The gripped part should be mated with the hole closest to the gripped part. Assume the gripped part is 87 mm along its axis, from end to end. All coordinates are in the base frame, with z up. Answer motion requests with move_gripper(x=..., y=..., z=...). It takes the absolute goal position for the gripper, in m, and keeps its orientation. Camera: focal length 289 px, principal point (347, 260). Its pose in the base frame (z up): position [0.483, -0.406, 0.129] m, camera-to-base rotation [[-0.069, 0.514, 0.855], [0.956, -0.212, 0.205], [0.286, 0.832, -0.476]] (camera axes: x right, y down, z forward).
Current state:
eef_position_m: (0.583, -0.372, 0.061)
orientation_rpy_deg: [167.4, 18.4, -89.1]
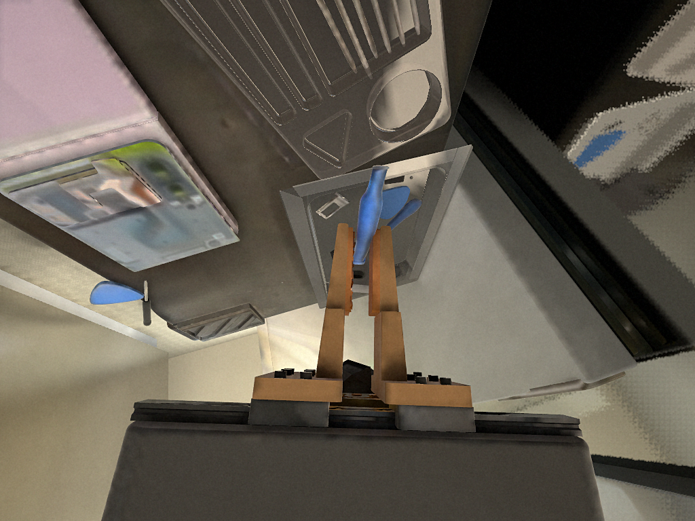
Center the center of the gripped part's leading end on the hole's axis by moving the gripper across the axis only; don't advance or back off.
move_gripper(x=0.582, y=-0.369, z=0.058)
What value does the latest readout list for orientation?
[167.4, 18.4, -89.1]
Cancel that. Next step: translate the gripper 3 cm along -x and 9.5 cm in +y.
move_gripper(x=0.553, y=-0.277, z=0.061)
